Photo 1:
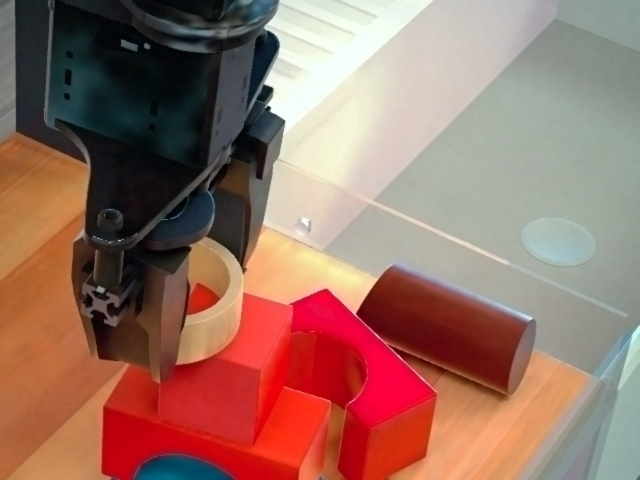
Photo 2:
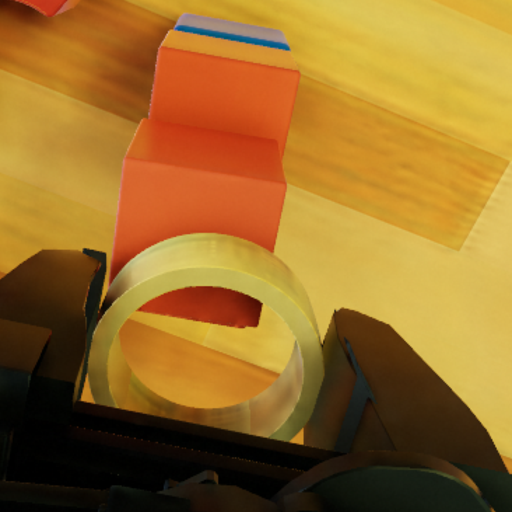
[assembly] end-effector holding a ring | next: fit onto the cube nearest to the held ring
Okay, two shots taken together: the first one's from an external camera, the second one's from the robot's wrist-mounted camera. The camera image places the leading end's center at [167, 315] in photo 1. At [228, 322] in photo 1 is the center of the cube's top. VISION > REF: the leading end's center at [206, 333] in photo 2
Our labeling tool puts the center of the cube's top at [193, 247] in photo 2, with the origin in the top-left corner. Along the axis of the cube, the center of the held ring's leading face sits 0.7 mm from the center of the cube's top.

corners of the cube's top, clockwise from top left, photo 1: [198, 276], [294, 304], [260, 370], [160, 340]
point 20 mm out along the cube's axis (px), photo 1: [233, 268]
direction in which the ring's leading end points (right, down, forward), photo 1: [-0.09, 0.77, 0.64]
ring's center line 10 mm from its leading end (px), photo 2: [205, 360]
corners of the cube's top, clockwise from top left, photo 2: [123, 156], [289, 183], [258, 331], [104, 307]
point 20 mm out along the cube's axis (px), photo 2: [189, 294]
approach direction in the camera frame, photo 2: [0.03, -0.38, 0.92]
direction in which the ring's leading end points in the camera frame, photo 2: [0.03, -0.39, 0.92]
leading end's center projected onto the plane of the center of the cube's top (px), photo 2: [206, 331]
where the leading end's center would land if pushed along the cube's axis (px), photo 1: [167, 317]
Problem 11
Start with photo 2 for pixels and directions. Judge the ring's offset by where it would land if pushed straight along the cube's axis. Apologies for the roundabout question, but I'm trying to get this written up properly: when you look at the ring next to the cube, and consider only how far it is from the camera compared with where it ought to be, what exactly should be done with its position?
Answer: Move it closer to the camera
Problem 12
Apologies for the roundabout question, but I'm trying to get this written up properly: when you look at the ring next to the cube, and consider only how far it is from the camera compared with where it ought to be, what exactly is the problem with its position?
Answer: It's too far from the camera
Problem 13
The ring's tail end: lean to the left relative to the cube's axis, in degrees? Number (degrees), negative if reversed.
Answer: 0
